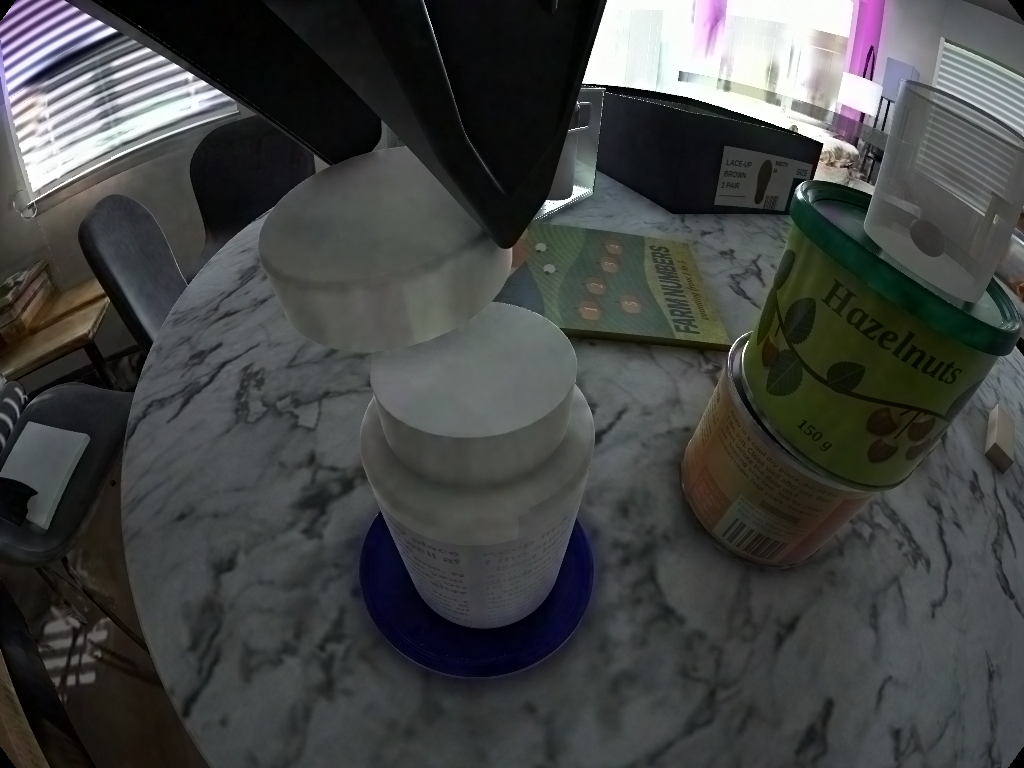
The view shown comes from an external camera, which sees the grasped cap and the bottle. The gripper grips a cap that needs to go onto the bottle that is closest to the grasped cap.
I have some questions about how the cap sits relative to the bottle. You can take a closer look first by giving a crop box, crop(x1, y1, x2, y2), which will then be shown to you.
crop(130, 110, 620, 600)
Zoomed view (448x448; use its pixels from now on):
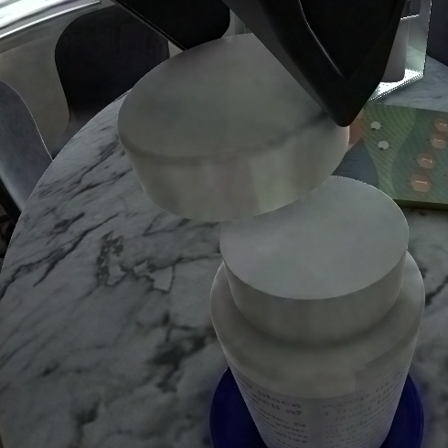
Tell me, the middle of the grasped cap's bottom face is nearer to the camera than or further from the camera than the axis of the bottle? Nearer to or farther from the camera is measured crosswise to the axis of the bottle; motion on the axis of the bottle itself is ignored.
Further
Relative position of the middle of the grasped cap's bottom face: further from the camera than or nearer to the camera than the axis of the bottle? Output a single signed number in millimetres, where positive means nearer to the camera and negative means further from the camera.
-14.2
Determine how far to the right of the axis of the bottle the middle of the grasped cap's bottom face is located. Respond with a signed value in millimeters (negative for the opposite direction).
-13.5
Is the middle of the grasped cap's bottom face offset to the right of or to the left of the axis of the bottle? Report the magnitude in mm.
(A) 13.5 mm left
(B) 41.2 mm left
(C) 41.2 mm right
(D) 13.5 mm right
A
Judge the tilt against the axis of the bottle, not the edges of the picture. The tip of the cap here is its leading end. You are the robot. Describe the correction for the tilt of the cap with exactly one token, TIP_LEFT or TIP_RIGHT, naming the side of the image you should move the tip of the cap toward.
TIP_LEFT
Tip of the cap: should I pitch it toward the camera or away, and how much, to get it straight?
Toward, 11°
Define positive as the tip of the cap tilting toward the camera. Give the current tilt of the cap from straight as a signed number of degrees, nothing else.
-11
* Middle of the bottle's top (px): [313, 225]
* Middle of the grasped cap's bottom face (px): [241, 139]
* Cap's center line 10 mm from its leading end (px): [232, 101]
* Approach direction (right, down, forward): [-0.02, 0.73, 0.69]
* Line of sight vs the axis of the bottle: 50°
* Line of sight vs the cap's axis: 53°
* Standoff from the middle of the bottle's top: 14.6 mm
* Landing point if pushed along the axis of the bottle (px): [249, 194]
